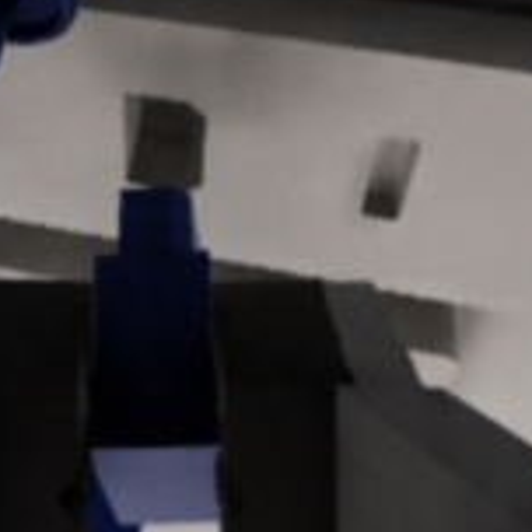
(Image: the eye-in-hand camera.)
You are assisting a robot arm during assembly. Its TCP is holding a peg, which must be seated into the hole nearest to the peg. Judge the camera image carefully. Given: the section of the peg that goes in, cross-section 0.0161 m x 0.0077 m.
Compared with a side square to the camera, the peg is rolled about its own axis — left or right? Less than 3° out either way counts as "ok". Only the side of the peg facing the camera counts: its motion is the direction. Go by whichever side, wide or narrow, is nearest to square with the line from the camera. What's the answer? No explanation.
Left

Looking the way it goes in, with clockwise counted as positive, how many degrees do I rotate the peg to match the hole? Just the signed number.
+7.5

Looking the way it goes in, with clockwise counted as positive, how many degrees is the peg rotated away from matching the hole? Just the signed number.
-7.5

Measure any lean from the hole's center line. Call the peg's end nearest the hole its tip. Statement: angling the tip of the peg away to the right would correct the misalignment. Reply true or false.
true

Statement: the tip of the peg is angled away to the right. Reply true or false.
false

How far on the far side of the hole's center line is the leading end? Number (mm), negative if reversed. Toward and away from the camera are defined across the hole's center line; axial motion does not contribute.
-4

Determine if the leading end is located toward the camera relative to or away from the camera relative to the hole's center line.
Toward
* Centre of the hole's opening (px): (163, 147)
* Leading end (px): (163, 225)
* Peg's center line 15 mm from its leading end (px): (164, 366)
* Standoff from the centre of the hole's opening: 13 mm
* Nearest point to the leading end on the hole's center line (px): (145, 241)
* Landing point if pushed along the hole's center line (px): (180, 129)
